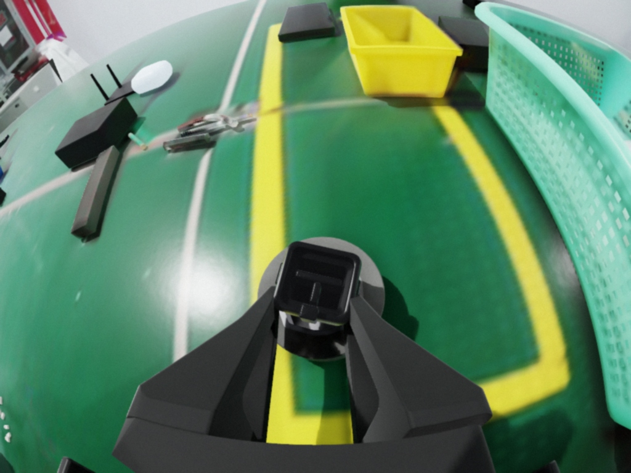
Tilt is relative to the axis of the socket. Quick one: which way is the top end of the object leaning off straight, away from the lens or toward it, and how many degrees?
Toward the lens, 6.5°
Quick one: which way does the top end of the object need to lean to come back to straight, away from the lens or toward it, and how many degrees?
Away from the lens, 6.5°
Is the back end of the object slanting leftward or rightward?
It slants rightward.
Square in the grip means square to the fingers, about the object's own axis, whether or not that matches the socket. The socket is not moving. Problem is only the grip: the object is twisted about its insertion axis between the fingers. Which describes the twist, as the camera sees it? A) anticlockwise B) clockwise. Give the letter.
B
